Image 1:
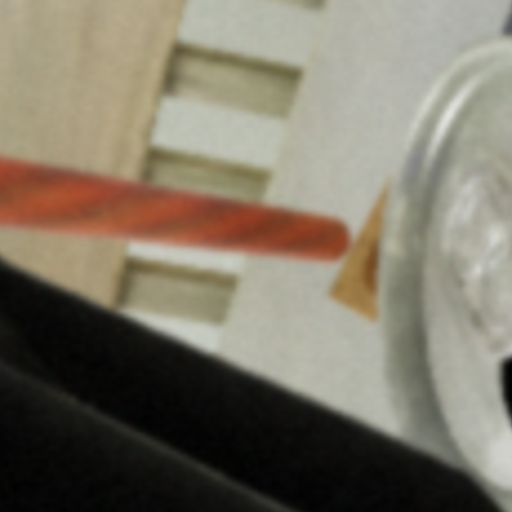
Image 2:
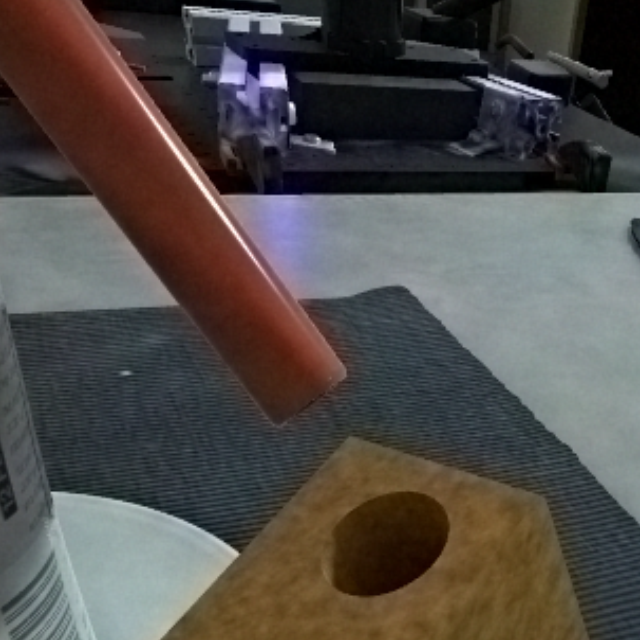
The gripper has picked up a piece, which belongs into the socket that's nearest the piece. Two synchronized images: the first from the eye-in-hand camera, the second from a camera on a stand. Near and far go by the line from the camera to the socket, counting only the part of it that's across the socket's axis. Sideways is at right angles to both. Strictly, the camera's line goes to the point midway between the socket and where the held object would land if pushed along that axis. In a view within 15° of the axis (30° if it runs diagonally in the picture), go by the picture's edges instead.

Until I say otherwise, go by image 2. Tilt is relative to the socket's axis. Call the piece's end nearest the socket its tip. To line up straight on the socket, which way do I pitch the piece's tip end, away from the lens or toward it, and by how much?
Away from the lens, 33°
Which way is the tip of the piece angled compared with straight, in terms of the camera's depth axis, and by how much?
Toward the camera, 33°
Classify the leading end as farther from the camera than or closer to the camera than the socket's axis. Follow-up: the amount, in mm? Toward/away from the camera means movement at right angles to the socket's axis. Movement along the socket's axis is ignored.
Farther, 3.0 mm
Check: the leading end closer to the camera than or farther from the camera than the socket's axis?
Farther
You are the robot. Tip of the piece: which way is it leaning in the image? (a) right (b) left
a
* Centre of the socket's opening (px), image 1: [390, 260]
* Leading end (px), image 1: [330, 240]
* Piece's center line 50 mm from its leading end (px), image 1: [200, 221]
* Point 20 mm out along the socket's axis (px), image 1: [311, 217]
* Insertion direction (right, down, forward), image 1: [0.73, 0.42, 0.54]
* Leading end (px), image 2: [312, 402]
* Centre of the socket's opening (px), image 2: [384, 541]
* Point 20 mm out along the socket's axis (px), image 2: [293, 382]
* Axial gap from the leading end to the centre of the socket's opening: 15.8 mm
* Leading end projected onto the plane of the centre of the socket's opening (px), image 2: [379, 522]
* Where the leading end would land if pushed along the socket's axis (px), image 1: [392, 273]
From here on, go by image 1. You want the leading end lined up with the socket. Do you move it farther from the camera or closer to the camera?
Farther
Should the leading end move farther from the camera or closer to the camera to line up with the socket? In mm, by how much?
Farther, 2.4 mm
